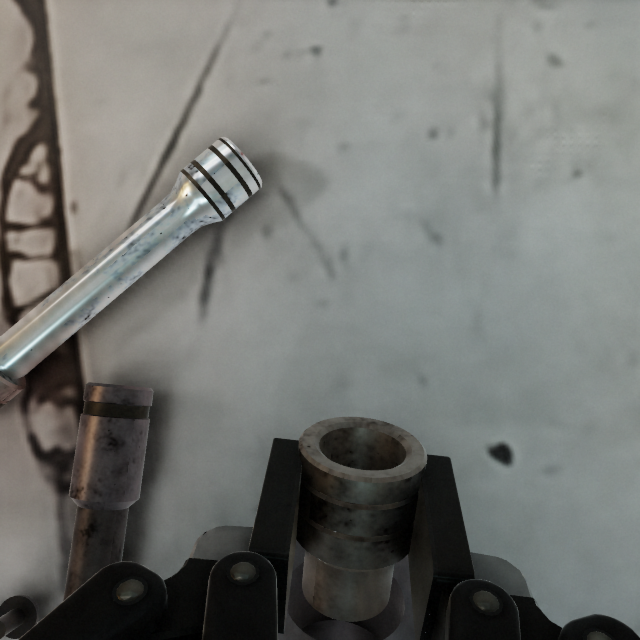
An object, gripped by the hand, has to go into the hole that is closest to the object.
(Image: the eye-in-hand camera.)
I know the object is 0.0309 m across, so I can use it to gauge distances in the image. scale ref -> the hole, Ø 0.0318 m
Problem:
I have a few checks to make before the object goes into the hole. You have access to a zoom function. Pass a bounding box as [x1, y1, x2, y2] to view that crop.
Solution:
[250, 360, 530, 640]
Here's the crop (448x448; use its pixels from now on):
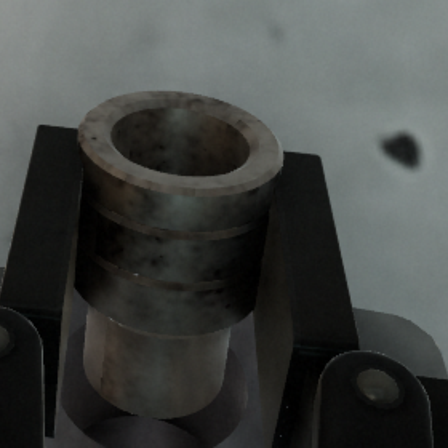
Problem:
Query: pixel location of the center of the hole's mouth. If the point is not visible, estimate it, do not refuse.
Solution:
(150, 377)
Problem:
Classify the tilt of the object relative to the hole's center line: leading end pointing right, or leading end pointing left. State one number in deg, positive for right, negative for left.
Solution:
-0.7
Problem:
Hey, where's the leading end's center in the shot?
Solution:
(152, 367)
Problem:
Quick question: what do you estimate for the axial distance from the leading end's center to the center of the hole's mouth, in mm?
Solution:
2.6 mm
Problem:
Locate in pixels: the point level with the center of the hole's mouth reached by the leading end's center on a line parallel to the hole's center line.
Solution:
(151, 379)
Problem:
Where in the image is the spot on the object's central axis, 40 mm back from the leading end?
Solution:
(179, 149)
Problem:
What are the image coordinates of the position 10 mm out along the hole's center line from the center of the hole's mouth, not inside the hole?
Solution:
(156, 328)
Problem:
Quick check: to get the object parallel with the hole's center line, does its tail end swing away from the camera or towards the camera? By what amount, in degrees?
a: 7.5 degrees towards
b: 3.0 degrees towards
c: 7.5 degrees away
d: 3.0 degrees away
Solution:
b
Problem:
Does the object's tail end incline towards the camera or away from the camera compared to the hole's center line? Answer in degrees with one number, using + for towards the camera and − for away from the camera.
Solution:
-3.0
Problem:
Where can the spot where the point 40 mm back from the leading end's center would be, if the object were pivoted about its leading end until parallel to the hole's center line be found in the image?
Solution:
(174, 156)
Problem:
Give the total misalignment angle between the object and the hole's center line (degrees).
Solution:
3.1 degrees
